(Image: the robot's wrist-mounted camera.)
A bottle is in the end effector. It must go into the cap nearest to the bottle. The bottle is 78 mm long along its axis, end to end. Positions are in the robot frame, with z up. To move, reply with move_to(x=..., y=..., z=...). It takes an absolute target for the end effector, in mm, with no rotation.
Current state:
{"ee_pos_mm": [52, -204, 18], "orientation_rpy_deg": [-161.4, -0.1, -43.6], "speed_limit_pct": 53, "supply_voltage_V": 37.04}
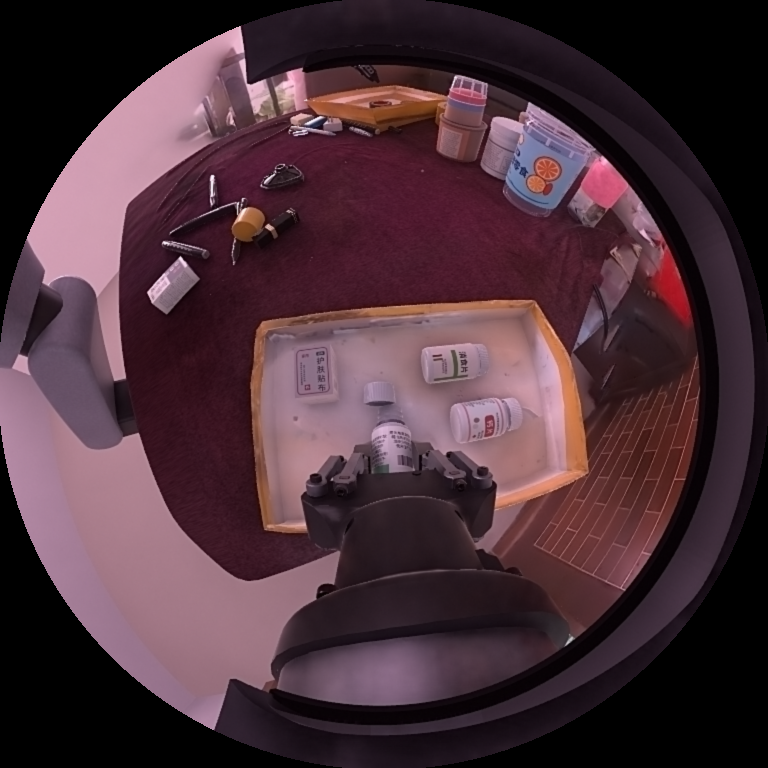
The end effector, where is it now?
[52, -204, 18]

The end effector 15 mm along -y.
move_to(x=52, y=-219, z=18)

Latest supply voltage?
37.04 V
